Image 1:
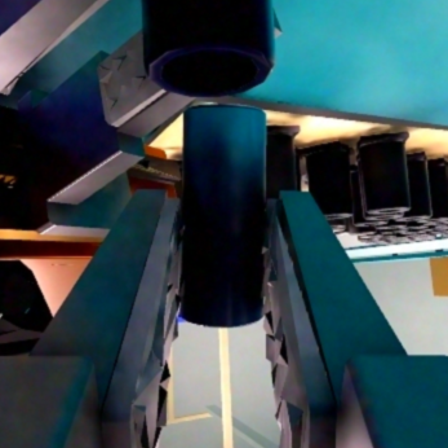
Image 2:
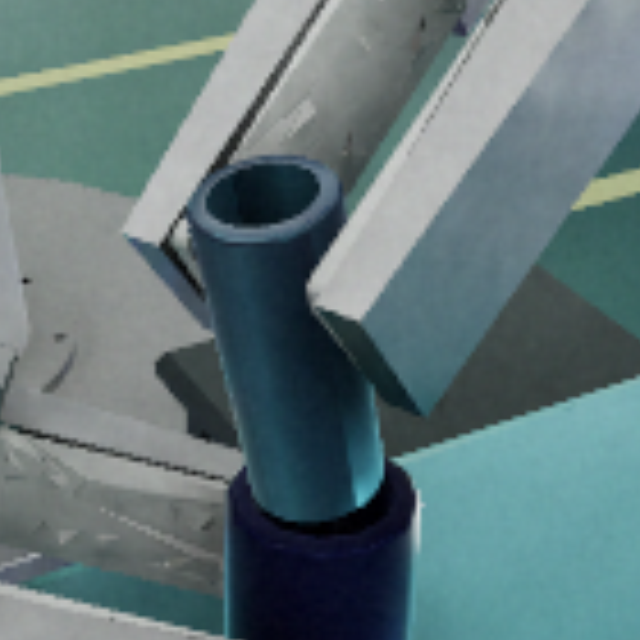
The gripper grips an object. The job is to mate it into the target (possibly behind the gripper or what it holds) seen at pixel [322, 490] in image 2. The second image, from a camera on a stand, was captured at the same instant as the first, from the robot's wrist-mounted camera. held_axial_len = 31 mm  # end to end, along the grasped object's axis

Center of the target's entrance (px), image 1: x=209, y=74
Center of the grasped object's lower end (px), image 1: x=224, y=111
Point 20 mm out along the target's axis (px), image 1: x=215, y=210
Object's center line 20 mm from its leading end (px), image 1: x=223, y=244
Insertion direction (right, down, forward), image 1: [-0.05, -0.98, 0.17]
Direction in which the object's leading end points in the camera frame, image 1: [0.01, -1.00, 0.00]
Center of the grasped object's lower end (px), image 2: x=317, y=478
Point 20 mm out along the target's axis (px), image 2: x=326, y=314
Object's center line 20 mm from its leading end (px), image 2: x=284, y=306
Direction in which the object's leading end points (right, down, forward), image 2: [0.15, 0.69, 0.70]
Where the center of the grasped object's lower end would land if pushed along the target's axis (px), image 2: x=317, y=515
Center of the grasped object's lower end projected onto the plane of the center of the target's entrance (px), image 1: x=223, y=83
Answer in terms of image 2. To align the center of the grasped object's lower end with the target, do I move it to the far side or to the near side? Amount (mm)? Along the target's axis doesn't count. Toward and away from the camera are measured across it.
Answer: 3.8 mm to the far side
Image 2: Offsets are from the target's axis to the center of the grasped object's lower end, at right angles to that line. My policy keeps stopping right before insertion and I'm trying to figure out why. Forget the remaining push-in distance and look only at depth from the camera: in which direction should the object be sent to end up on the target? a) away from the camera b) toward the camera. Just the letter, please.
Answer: a
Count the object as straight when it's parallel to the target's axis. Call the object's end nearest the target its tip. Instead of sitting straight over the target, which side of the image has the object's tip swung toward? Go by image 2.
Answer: Right
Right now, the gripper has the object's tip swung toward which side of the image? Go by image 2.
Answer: Right
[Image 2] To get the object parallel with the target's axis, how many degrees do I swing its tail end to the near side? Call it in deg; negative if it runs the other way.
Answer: -5.7
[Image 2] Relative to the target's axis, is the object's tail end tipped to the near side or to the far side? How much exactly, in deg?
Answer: 5.7 deg to the near side
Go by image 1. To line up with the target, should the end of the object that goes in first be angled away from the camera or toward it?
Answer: away
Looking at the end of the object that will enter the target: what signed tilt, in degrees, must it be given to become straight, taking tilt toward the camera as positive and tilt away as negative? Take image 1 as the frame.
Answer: -9.9°
